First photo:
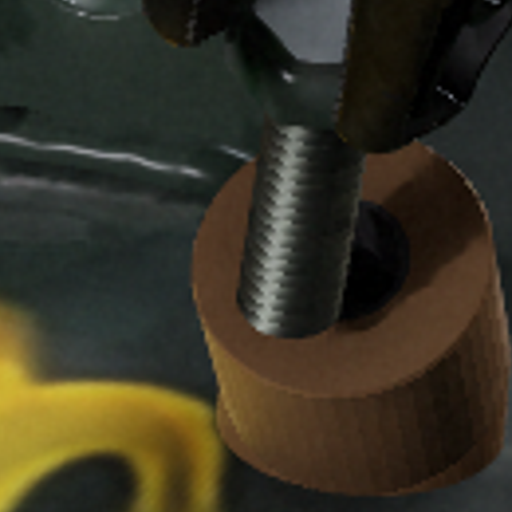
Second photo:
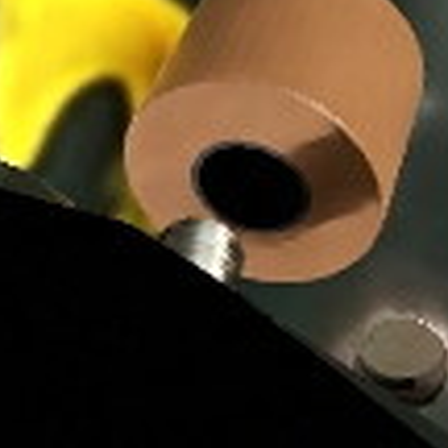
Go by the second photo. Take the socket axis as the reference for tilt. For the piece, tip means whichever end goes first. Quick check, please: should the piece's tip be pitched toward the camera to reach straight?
Yes
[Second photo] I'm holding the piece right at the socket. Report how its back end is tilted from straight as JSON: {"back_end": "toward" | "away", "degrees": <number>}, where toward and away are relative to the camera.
{"back_end": "toward", "degrees": 20}
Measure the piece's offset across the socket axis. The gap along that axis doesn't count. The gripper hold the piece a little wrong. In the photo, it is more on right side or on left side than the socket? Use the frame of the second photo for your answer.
Left side
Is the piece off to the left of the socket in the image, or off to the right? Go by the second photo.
It's off to the left.
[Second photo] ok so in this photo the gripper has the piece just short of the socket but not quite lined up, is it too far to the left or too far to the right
too far to the left
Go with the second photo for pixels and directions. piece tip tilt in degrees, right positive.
-7
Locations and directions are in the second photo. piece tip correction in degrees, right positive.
7
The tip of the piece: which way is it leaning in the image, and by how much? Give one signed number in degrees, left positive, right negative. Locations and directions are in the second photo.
7°
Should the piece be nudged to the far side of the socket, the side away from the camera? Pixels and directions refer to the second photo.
No
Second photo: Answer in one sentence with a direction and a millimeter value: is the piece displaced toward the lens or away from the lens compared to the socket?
It is displaced 7.6 mm away from the lens.
